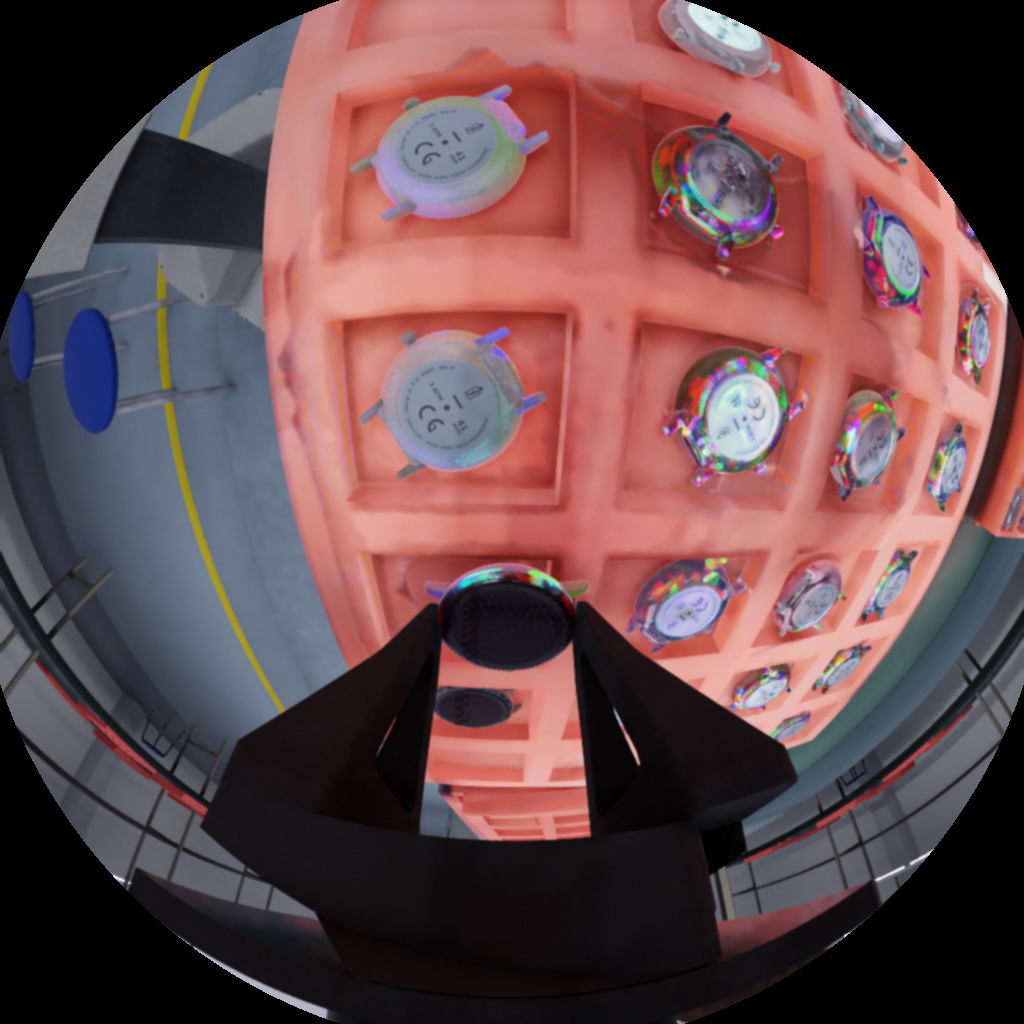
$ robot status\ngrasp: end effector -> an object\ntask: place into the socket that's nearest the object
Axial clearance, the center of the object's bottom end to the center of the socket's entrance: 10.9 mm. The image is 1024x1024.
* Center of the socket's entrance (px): x=454, y=616
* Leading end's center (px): x=507, y=607
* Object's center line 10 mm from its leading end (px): x=506, y=629
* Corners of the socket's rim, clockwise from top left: x=354, y=551, x=552, y=559, x=540, y=665, x=383, y=655
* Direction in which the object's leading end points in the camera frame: [0.02, -0.46, 0.89]
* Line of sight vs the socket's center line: 45.6°
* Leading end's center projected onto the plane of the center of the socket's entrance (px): x=508, y=585
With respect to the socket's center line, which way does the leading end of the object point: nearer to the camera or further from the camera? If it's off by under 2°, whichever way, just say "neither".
neither
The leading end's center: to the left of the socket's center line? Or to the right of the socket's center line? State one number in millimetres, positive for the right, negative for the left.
17.7
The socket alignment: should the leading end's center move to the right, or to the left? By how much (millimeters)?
Left, 17.7 mm
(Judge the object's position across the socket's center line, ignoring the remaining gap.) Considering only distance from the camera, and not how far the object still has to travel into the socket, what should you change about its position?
Move it farther from the camera
